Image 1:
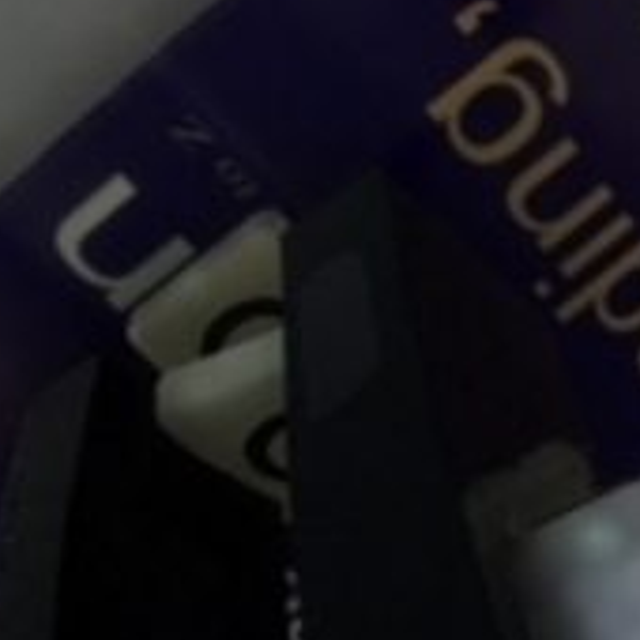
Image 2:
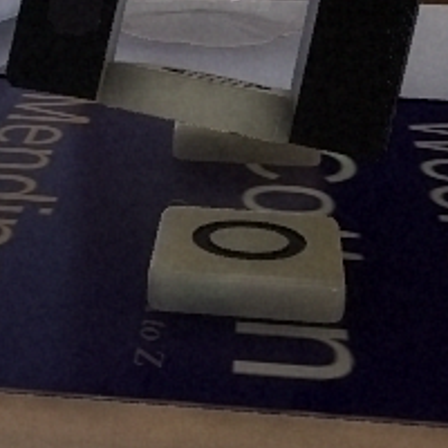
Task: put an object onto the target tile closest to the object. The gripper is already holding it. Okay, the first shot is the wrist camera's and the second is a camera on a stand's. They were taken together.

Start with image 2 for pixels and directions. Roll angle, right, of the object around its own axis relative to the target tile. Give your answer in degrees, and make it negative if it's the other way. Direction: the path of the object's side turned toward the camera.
-12

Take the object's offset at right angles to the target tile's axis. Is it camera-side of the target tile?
No.

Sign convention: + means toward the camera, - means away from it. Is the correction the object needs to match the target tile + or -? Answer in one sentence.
The correction is +.

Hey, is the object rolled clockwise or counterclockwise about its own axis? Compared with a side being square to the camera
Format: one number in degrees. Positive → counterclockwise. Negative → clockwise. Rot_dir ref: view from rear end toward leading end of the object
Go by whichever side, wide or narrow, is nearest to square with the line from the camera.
-13

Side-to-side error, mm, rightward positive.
-4.7 mm

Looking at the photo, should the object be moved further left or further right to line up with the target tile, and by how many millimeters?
Further right, 4.7 mm

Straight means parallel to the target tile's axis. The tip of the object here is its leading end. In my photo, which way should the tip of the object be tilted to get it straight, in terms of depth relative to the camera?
Away from the camera

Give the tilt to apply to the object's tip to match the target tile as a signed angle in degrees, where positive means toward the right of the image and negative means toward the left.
+8°

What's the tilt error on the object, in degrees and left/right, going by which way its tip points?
8° left
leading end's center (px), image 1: [314, 403]
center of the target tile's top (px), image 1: [260, 348]
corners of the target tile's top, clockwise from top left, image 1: [117, 337], [269, 217], [403, 354], [254, 457]
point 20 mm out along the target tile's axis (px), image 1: [260, 486]
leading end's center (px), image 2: [208, 120]
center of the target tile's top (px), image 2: [248, 239]
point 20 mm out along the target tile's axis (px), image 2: [259, 51]
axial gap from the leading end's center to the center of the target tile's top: 12.1 mm
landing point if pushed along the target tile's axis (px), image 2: [202, 232]
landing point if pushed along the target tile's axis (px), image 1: [308, 329]

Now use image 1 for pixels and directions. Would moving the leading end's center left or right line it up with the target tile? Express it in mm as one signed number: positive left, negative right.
4.5

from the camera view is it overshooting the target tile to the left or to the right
to the right

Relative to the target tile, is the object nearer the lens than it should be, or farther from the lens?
Nearer
